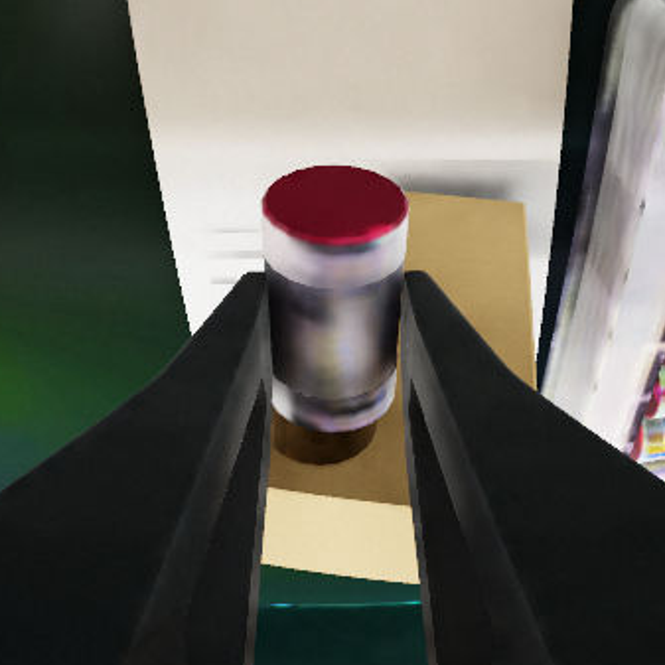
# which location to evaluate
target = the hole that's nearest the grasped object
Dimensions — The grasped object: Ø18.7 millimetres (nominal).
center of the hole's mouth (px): (318, 419)
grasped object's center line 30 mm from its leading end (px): (334, 223)
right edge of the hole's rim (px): (377, 422)
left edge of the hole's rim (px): (260, 416)
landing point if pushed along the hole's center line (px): (327, 455)
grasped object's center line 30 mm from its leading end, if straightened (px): (339, 236)
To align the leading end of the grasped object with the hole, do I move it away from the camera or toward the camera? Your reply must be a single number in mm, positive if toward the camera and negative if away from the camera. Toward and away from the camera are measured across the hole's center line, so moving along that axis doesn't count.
-7.5
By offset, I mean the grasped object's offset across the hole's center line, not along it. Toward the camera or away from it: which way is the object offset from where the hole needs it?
Toward
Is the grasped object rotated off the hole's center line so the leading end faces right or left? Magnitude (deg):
right, 1°
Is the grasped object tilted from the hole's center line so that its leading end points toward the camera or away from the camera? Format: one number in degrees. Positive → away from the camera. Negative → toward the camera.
-5
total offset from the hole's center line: 7.7 mm
